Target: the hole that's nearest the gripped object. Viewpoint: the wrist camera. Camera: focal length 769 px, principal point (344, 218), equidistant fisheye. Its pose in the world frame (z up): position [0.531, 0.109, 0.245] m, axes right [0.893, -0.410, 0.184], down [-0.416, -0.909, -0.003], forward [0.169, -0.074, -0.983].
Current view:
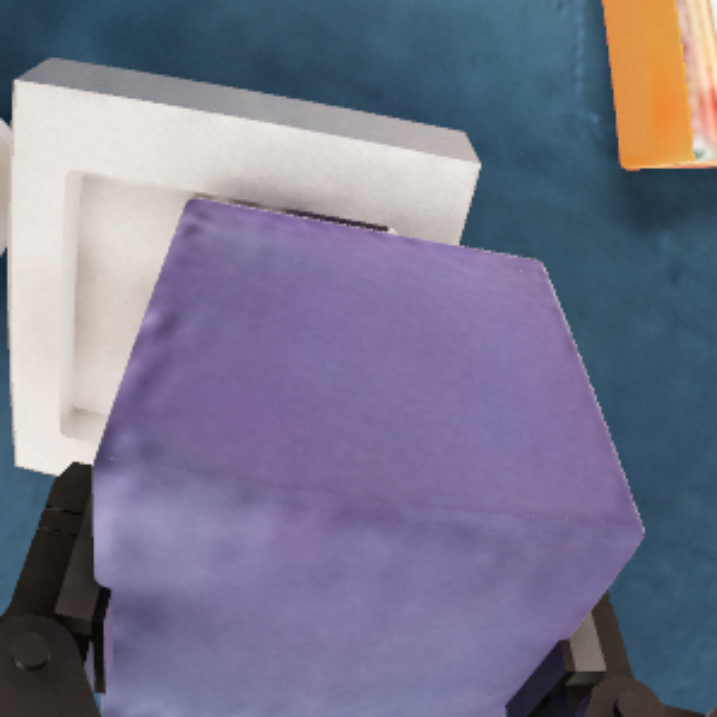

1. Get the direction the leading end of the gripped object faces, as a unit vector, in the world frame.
[0.34, 0.36, -0.87]
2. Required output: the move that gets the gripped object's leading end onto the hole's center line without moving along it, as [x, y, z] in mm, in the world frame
[-25.9, 11.1, -5.3]
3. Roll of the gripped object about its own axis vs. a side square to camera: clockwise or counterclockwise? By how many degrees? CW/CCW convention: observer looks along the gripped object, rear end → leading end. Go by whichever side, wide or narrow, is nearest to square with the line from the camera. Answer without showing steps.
11 deg clockwise
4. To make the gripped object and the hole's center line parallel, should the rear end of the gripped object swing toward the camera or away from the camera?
Toward
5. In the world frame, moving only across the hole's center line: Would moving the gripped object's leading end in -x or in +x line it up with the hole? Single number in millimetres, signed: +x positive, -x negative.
-26
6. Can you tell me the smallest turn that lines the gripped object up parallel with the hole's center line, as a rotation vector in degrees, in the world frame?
[-4, 2, -1]
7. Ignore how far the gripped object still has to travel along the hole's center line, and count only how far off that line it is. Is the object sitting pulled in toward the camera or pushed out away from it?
Pulled in toward the camera, 5 mm.
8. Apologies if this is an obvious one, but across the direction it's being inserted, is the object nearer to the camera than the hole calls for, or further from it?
nearer
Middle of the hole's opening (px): (208, 345)
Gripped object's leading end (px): (334, 372)
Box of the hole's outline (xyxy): [59, 168, 398, 485]
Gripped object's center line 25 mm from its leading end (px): (333, 455)
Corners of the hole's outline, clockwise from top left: (66, 168), (398, 228), (331, 485), (59, 435)
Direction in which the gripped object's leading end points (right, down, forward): [0.00, -0.47, 0.88]
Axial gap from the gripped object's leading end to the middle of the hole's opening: 11 mm
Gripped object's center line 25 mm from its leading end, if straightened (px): (334, 448)
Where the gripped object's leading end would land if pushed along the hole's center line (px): (334, 343)
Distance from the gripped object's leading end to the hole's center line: 29 mm
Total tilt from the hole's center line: 4 deg
